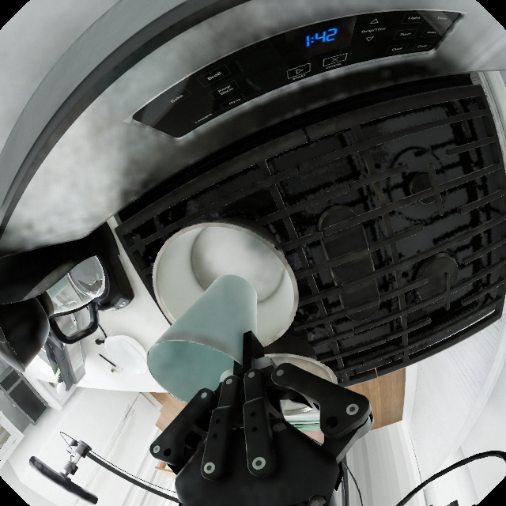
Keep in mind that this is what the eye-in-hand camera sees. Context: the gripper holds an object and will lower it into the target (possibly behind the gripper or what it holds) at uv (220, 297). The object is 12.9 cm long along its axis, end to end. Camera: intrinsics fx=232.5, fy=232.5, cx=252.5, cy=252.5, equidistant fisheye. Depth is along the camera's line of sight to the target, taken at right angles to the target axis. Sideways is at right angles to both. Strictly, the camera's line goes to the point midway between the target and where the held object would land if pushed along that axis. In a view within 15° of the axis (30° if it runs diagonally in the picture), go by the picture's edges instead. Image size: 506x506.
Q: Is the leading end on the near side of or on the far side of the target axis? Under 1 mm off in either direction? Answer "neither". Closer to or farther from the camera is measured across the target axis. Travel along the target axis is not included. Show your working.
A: Leading end at (233, 294), target at (220, 297)
Gap along the axis ≈ 3.3 mm
Pushed straight in, it lands at (234, 293)
Its miss has a component of 10.1 px to the near side
Scale that way ≈ 0.67 px/mm
Offset = 10.1 / 0.67 = 15.1 mm
Final answer: Near side
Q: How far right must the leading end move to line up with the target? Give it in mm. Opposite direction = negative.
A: -13.0
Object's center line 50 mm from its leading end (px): (223, 320)
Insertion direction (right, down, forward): [0.15, -0.35, 0.92]
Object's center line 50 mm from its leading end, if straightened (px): (222, 319)
